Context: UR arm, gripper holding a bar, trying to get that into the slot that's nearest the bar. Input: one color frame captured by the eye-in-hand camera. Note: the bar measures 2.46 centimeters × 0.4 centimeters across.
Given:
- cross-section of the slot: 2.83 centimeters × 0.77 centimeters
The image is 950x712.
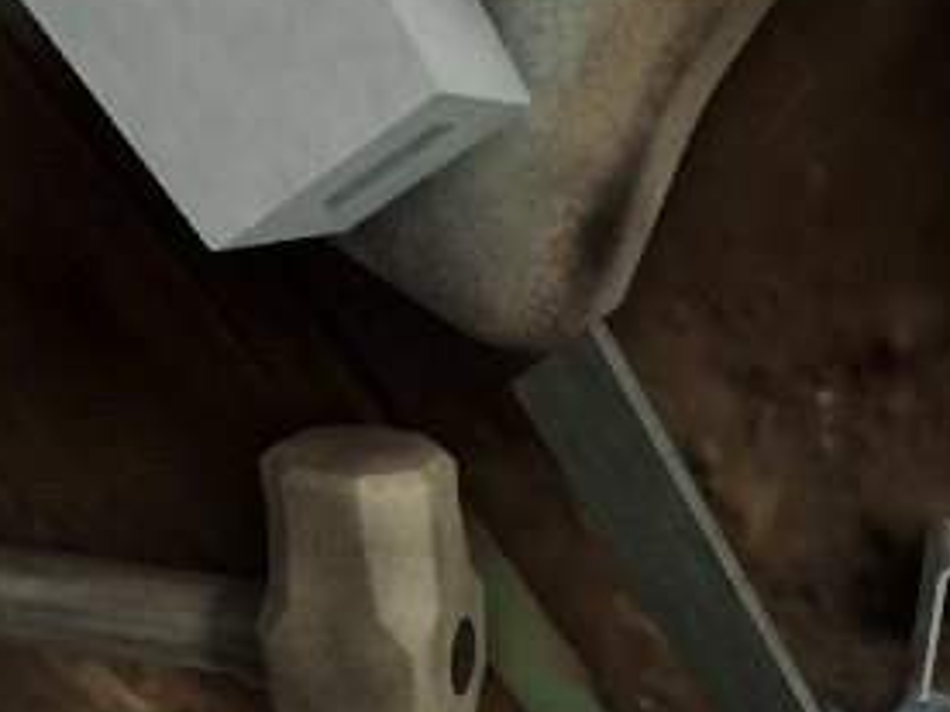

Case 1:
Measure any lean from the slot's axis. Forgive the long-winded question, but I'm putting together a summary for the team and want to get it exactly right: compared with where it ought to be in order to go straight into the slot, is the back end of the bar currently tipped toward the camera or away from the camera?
Toward
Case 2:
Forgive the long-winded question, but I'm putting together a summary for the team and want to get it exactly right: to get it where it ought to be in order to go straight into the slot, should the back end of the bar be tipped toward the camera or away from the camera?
Away
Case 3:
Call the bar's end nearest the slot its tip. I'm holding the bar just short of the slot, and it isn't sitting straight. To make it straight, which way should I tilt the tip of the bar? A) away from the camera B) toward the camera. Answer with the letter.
B
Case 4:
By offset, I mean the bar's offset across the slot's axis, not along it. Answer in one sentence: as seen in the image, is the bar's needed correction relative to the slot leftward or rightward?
Its needed correction is leftward.
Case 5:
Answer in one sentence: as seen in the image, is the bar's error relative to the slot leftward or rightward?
Its error is rightward.
